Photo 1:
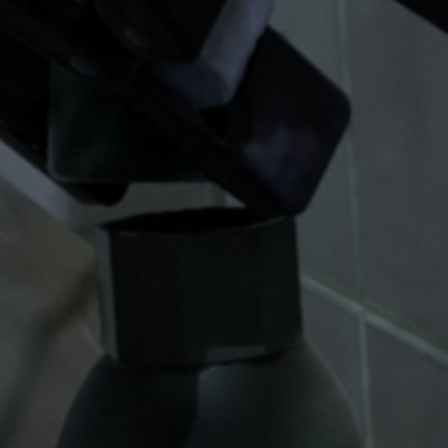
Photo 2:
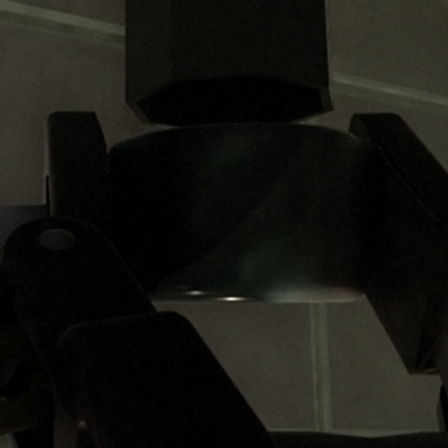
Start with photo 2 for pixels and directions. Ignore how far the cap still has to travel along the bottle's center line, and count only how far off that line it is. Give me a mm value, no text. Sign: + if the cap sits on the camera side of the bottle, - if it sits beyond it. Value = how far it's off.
5.5
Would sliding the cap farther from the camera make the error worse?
No
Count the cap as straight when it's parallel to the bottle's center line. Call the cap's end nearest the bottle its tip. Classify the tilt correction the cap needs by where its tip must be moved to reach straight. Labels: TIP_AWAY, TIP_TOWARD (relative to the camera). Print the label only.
TIP_AWAY
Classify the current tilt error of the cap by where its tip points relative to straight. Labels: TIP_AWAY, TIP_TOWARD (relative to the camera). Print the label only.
TIP_TOWARD
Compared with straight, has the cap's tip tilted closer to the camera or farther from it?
Closer to the camera.
